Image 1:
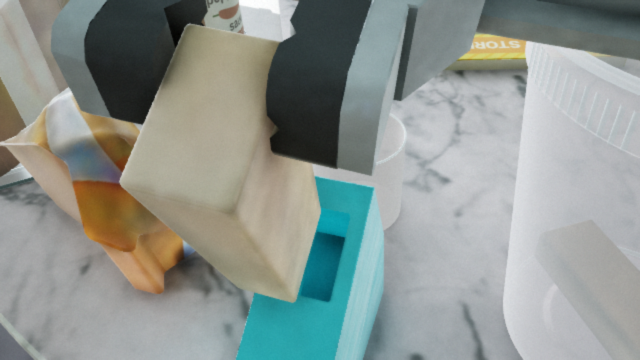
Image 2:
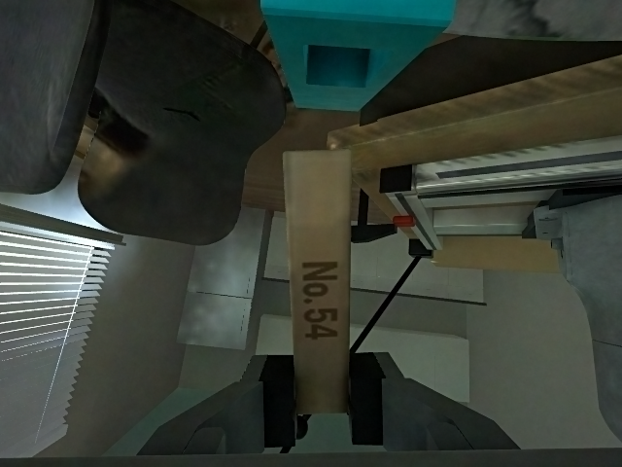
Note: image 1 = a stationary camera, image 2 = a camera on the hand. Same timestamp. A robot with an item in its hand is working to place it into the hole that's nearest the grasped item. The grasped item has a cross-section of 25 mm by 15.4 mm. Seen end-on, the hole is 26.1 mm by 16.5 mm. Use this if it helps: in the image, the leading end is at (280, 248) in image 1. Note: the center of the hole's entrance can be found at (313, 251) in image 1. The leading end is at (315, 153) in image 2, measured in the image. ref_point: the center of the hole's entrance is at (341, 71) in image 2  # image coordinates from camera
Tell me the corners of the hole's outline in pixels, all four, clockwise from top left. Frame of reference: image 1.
(297, 203), (351, 213), (329, 302), (274, 289)
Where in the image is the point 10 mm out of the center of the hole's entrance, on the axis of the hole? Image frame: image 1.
(306, 243)
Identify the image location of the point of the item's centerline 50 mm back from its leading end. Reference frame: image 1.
(242, 176)
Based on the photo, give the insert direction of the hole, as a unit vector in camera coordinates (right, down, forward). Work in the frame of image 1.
[0.16, 0.33, 0.93]
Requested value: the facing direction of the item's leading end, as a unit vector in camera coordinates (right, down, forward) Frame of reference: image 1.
[0.06, 0.36, 0.93]
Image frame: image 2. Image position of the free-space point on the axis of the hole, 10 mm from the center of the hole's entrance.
(337, 119)
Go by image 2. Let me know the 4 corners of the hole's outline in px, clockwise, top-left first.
(302, 44), (395, 50), (365, 88), (306, 84)
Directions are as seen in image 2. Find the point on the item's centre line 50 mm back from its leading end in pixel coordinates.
(319, 318)
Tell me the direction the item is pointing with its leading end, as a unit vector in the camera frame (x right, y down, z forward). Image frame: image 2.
[-0.03, -0.97, -0.25]
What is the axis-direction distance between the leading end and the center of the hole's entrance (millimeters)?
18.0 mm
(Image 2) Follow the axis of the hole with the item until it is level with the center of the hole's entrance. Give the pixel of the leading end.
(320, 75)
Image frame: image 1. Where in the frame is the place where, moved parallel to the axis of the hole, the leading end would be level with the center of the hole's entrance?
(294, 261)
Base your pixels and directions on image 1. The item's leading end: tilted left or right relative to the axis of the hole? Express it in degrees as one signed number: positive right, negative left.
-6
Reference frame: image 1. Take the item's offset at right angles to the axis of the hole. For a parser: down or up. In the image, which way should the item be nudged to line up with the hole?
up
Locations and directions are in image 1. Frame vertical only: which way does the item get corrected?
Toward the top
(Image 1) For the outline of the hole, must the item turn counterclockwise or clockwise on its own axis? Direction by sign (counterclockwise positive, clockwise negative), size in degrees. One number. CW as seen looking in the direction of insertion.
1
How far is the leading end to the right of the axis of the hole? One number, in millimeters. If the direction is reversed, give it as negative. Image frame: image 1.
-5.4
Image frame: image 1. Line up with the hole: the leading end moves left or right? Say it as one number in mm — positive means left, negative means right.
-5.4
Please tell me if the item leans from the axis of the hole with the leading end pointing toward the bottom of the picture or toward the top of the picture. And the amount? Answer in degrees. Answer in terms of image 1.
Down, 2°
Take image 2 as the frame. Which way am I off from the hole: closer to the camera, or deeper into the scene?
Deeper into the scene.
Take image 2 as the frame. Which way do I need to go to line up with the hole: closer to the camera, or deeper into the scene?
Closer to the camera.
